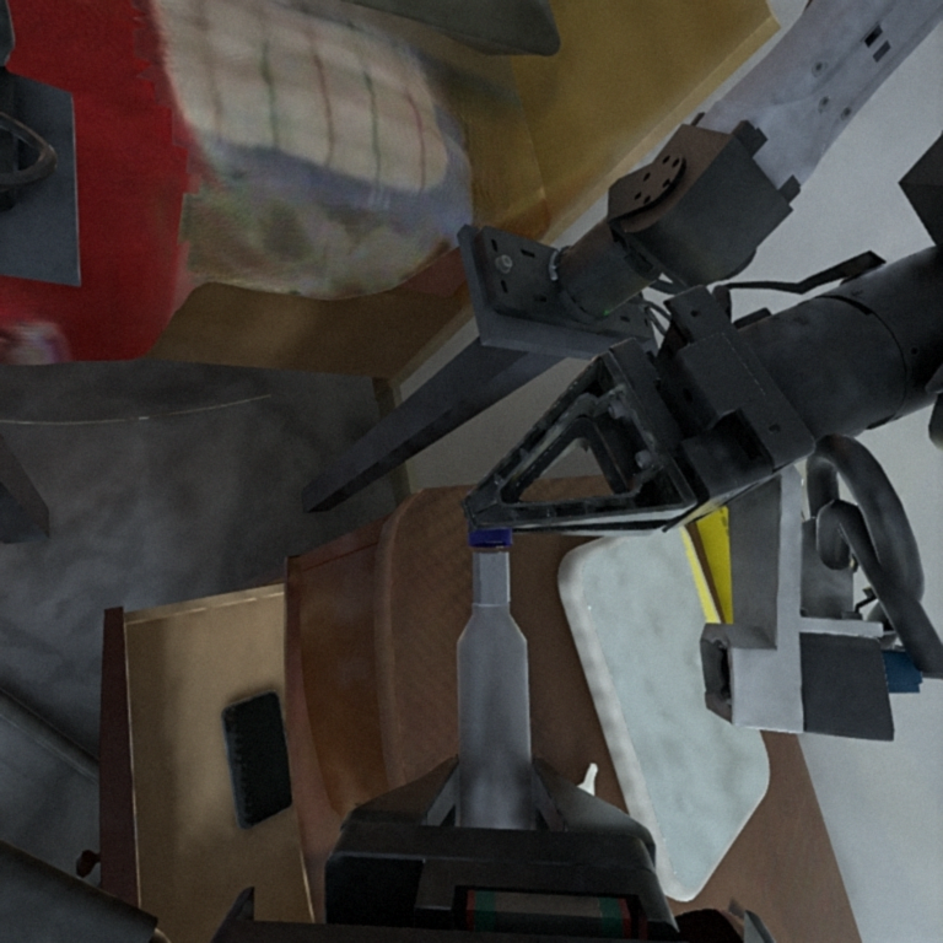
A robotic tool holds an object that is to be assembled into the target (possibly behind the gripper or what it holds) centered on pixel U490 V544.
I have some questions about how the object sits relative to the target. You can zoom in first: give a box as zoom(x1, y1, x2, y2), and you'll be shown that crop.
zoom(420, 530, 600, 710)
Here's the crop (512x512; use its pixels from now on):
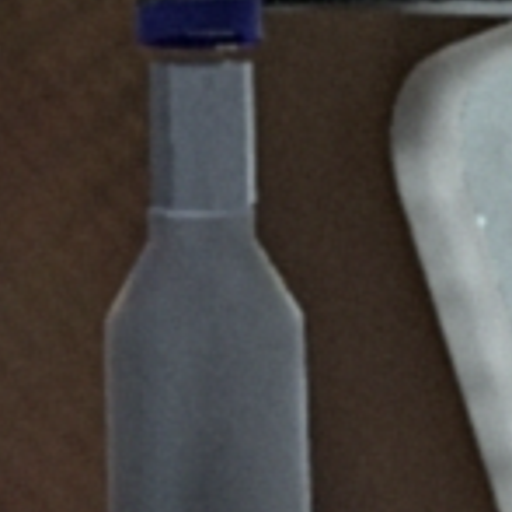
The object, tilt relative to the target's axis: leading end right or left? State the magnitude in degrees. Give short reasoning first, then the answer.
Leading end at [200, 62]
50 mm back along its center line: [210, 457]
If it were straight, that would be at [211, 474]
The difference has a component of 0.2 px left
At about 7.92 px/mm, that's 0.2 / 7.92 = 0.0 mm
Its tail end leans asin(0.0 / 50) = 0° that way
Answer: 0 degrees
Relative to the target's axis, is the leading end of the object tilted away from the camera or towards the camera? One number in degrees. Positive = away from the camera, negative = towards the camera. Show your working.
If it were straight, the object would be seen about 84° from end-on
It's seen about 93° from end-on
Its tail end leans 93 - 84 = 9° away from the camera, so its leading end points towards the camera
Answer: -9
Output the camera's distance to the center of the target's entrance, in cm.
19.0 cm
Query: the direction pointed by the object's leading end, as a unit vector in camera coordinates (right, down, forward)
[-0.02, -0.99, 0.12]
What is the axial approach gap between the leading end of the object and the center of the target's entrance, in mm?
4.1 mm
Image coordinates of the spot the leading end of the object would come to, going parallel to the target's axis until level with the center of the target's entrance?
[199, 31]
